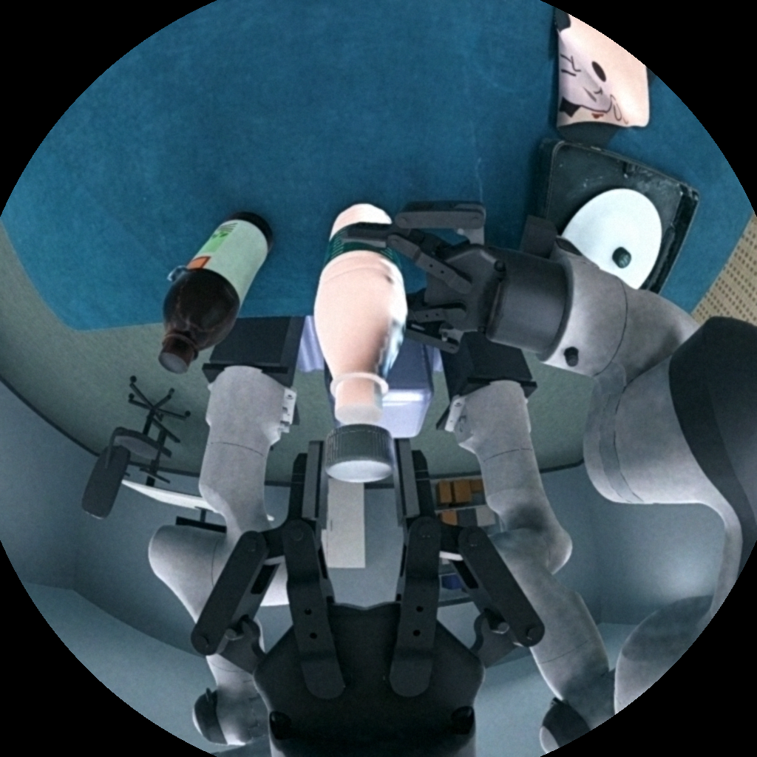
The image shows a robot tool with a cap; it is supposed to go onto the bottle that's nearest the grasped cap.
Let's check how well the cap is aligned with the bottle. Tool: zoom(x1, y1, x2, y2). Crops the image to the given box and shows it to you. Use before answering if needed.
zoom(300, 360, 440, 500)
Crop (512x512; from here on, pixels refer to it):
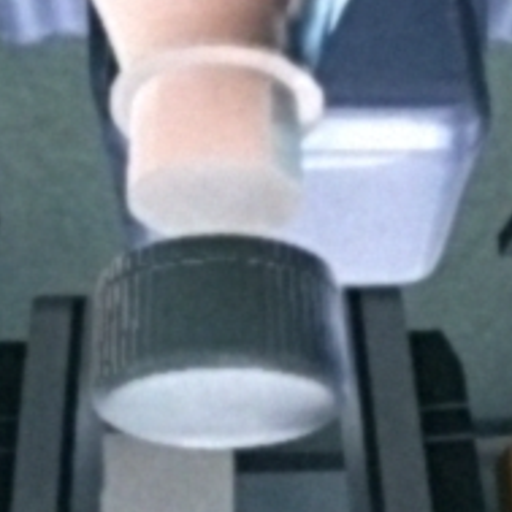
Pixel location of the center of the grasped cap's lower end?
(218,291)
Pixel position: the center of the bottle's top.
(215,203)
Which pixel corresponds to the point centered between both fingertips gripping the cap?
(218,367)
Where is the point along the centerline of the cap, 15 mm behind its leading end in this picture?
(220,396)
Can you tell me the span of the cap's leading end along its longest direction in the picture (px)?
244 px
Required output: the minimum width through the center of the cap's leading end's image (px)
107 px
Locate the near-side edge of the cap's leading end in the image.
(218,231)
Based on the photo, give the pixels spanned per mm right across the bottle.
7.0
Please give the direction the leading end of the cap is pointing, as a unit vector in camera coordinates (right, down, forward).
[-0.05, -0.78, 0.62]
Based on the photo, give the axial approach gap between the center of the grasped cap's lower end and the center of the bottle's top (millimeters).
15 mm
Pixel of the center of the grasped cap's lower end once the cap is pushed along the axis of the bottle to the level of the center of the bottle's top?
(218,193)
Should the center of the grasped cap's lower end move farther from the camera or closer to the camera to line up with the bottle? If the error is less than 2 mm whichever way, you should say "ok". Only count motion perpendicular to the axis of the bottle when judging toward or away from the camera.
farther
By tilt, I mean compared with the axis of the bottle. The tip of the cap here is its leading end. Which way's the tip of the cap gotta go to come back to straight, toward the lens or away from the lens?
Toward
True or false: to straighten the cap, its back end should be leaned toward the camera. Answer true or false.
false
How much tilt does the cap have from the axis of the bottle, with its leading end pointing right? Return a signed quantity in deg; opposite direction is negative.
-1
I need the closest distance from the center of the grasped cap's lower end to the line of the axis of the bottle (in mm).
3 mm
